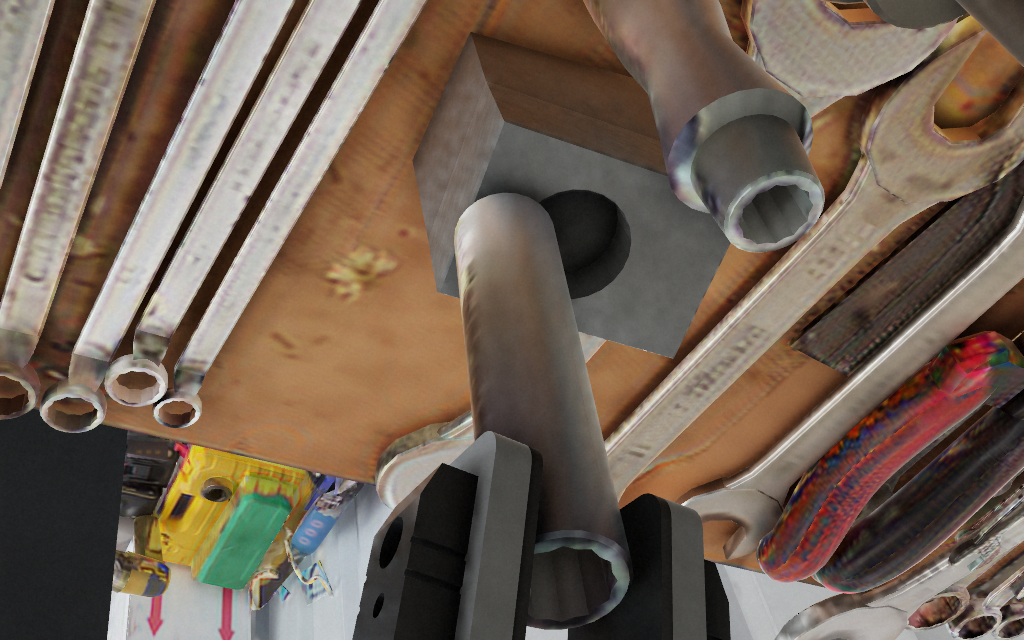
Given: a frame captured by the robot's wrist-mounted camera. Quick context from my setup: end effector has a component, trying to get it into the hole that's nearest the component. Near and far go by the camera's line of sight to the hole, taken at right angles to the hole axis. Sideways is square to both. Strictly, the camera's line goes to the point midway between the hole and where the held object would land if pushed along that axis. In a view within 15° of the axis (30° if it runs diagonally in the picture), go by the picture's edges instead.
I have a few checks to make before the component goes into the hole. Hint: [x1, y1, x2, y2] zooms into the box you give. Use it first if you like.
[260, 60, 700, 500]
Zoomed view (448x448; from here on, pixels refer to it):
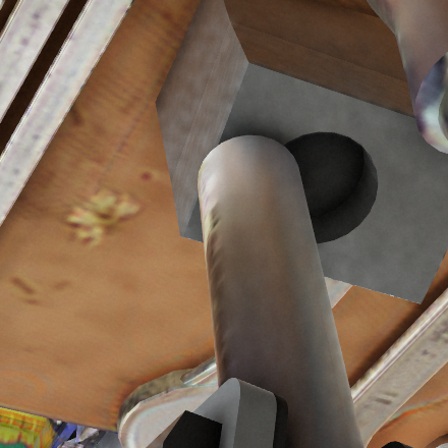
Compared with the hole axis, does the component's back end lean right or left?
left
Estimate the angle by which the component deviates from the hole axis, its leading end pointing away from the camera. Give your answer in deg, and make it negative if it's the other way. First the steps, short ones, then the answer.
If it were straight, the component would be seen about 24° from end-on
It's seen about 30° from end-on
Its back end leans 30 - 24 = 6° farther from the camera, so its leading end points closer to the camera
So: -6
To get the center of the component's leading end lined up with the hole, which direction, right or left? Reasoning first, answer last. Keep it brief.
Leading end at x=248, y=181, hole at x=318, y=189
Gap along the axis ≈ 1.5 mm
Pushed straight in, it lands at x=247, y=178
Its miss has a component of 61.3 px left
Scale that way ≈ 5.16 px/mm
Offset = 61.3 / 5.16 = 11.9 mm
So: right
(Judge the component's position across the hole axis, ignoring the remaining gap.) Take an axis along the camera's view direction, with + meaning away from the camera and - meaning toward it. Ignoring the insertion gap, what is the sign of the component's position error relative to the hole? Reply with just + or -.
-
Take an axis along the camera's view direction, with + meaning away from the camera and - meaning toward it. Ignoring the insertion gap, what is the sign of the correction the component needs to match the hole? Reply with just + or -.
+
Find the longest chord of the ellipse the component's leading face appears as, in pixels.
103
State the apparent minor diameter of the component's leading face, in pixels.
89
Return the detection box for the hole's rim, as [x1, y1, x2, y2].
[258, 131, 378, 243]
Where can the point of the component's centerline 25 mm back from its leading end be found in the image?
x=261, y=253
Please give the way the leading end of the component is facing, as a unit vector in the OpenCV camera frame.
[-0.09, -0.56, 0.82]
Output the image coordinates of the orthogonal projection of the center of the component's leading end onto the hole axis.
x=320, y=192
